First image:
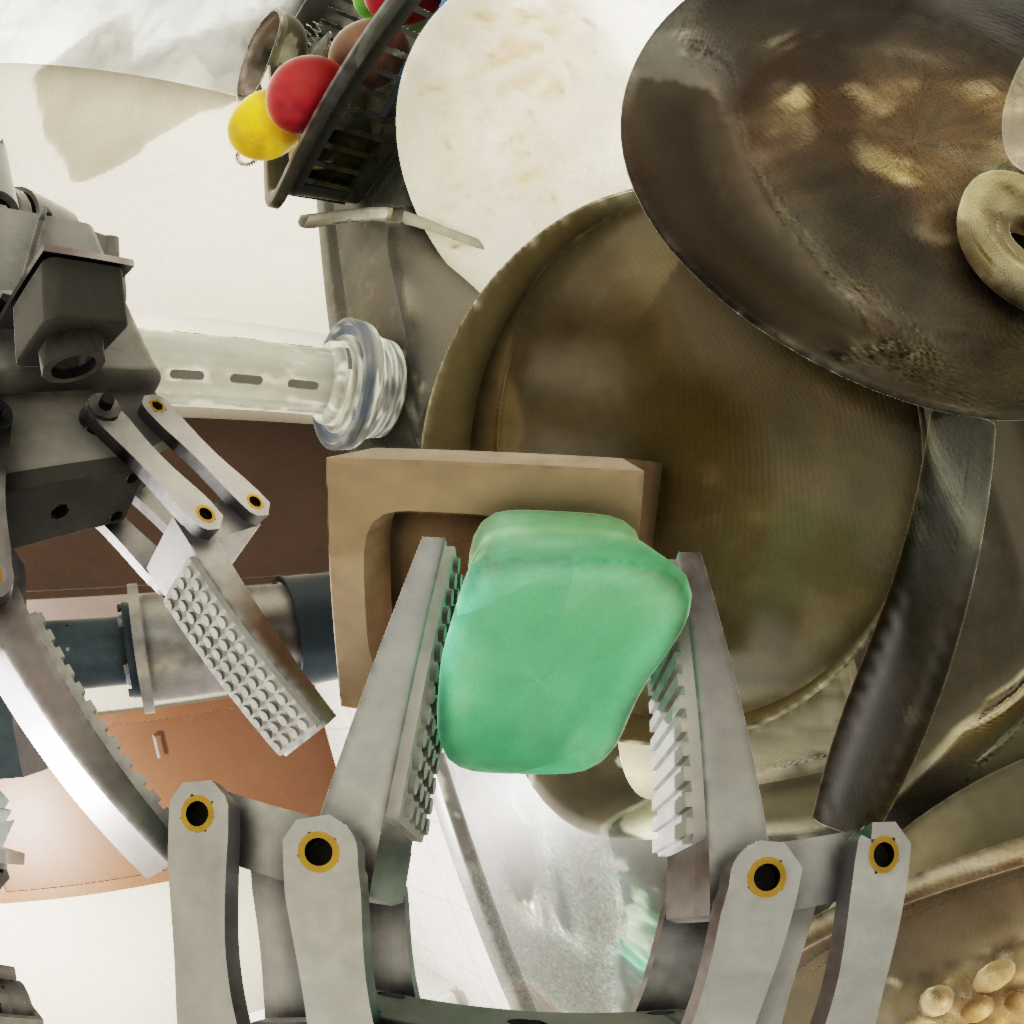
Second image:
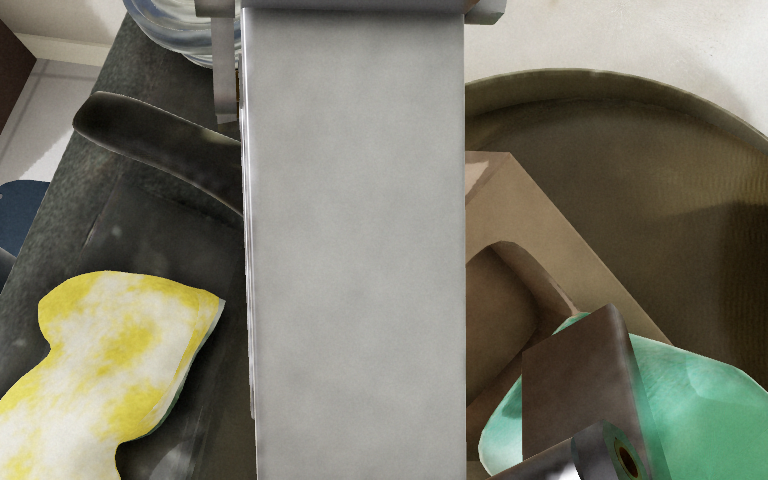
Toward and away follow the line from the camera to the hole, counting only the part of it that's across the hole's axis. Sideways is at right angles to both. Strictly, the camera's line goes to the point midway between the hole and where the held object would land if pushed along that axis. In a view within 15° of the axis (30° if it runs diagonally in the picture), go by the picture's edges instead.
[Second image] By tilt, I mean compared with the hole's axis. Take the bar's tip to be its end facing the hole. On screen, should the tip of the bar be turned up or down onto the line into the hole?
up

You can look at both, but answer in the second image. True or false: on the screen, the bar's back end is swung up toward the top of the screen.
True

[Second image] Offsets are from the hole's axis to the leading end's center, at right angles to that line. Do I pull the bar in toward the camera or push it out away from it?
Pull it in toward the camera, 27.4 mm.

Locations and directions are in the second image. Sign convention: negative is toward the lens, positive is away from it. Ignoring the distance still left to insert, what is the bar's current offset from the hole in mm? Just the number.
27.4

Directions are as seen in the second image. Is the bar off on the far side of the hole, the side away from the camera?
Yes

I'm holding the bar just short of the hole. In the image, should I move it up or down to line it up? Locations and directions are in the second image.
up

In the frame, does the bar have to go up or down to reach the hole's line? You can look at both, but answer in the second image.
It has to go up in the frame.
